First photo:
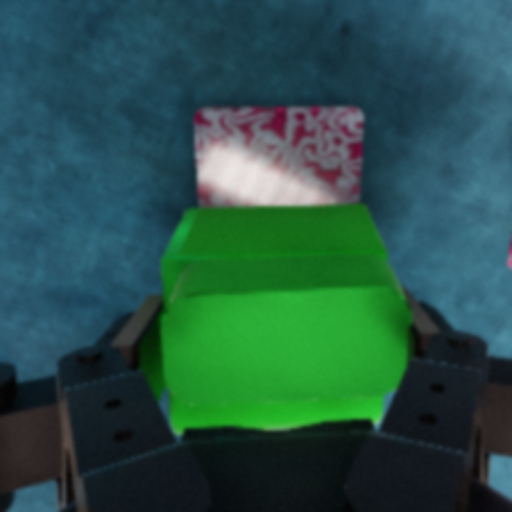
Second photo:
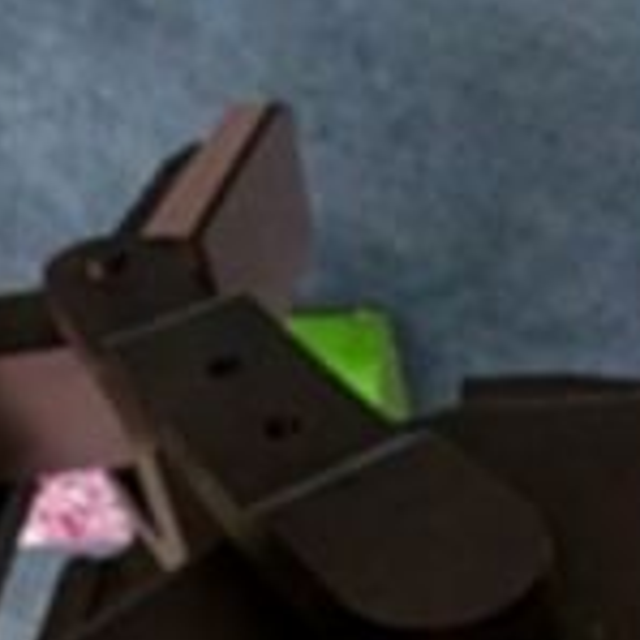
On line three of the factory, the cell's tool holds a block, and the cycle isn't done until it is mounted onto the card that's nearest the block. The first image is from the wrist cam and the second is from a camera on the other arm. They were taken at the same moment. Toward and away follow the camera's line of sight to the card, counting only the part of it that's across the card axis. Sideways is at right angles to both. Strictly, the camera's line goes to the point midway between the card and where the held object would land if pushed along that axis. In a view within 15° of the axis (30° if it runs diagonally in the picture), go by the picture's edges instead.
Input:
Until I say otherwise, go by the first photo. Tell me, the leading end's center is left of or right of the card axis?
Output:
left
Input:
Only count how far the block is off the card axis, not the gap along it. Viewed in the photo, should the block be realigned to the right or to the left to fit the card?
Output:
Right
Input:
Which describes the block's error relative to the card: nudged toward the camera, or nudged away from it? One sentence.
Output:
It's nudged away from the camera.
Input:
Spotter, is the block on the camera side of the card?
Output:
No
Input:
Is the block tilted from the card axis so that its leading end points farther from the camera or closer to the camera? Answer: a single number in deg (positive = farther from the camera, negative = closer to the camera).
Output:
6.4
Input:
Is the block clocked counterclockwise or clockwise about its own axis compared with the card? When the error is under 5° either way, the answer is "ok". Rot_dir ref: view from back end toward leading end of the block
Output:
ok
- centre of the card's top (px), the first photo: (280, 223)
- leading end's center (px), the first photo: (278, 290)
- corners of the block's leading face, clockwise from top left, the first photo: (186, 207), (365, 203), (362, 366), (194, 374)
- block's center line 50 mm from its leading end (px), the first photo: (276, 396)
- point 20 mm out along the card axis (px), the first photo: (281, 255)
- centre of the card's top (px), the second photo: (324, 421)
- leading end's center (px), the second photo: (310, 391)
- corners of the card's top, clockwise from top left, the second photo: (214, 313), (389, 312), (429, 516), (270, 515)
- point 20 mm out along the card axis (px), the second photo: (313, 459)
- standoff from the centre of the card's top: 10 mm
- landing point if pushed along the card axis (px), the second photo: (315, 373)
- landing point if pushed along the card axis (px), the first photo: (278, 273)
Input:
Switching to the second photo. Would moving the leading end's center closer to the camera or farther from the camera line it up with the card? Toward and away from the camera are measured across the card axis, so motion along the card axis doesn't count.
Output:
farther
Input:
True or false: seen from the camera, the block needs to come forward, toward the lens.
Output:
False
